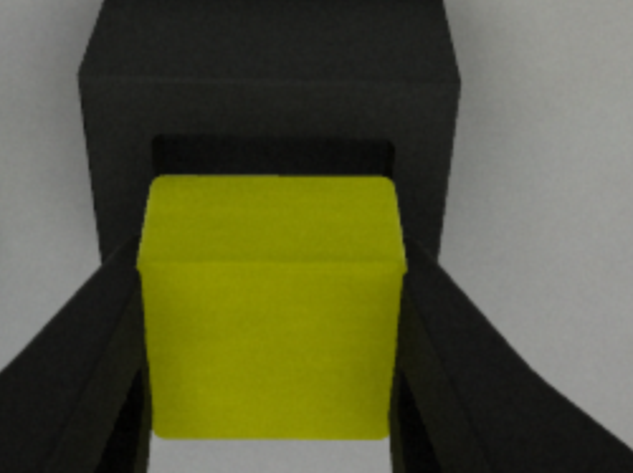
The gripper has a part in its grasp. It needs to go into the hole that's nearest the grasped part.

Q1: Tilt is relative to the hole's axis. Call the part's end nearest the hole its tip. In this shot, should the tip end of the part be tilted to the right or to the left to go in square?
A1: It should be tilted to the right.
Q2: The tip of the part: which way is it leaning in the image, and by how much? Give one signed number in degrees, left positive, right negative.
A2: 2°
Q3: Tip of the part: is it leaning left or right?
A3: Left.
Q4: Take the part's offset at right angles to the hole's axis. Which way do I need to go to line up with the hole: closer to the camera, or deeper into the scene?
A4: Deeper into the scene.
